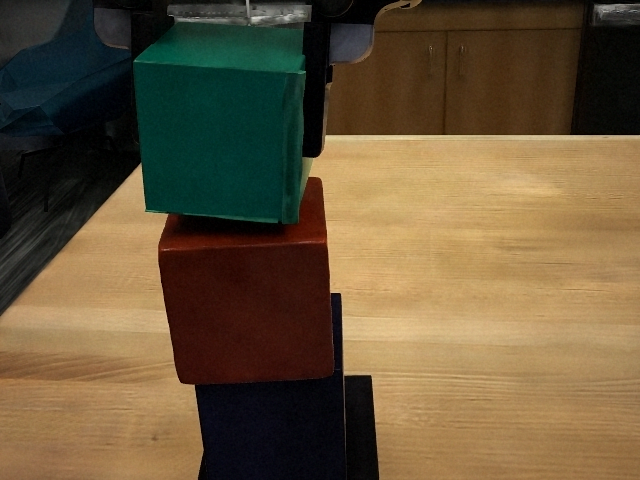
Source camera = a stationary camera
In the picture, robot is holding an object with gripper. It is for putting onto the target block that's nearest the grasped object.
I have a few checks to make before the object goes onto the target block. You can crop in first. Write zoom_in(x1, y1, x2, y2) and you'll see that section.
zoom_in(70, 0, 400, 330)
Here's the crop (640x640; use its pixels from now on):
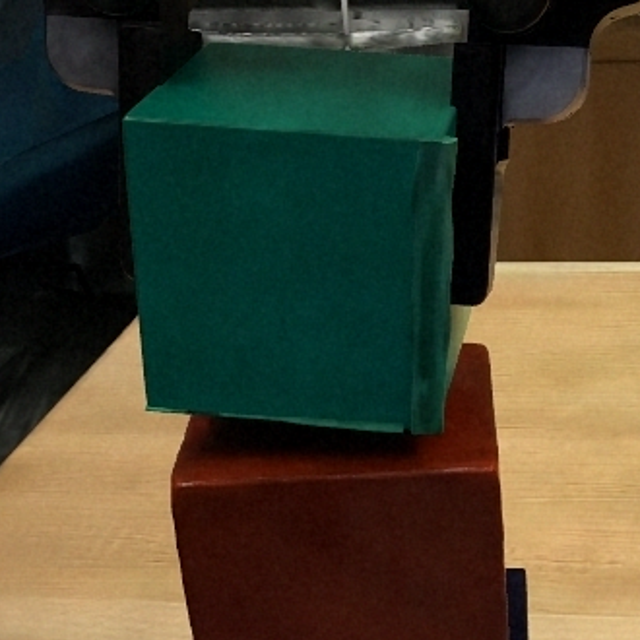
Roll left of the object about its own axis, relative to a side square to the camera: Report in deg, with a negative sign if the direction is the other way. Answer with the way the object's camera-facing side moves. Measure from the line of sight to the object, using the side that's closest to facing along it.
12
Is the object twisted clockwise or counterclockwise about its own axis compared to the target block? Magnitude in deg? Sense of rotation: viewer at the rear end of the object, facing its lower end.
clockwise, 8°
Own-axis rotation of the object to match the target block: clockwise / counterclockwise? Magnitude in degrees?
counterclockwise, 8°
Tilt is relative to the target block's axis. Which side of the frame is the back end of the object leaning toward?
Right
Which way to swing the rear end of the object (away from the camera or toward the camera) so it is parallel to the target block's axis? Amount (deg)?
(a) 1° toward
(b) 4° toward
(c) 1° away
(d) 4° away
d
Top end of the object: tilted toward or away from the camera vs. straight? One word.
toward
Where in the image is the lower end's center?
(321, 361)
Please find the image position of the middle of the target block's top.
(341, 404)
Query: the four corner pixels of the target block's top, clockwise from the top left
(209, 353), (489, 339), (500, 466), (162, 483)
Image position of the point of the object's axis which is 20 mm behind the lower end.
(318, 245)
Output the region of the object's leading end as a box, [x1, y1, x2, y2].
[142, 296, 475, 438]
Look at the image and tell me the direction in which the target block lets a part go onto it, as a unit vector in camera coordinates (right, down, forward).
[0.04, 0.89, 0.45]
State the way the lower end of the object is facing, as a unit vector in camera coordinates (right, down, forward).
[-0.03, 0.87, 0.50]
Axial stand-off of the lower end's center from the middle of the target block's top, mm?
7.6 mm
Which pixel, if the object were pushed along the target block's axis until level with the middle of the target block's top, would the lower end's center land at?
(326, 404)
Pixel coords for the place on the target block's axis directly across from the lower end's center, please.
(337, 361)
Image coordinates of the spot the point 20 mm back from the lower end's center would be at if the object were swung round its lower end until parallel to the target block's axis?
(309, 242)
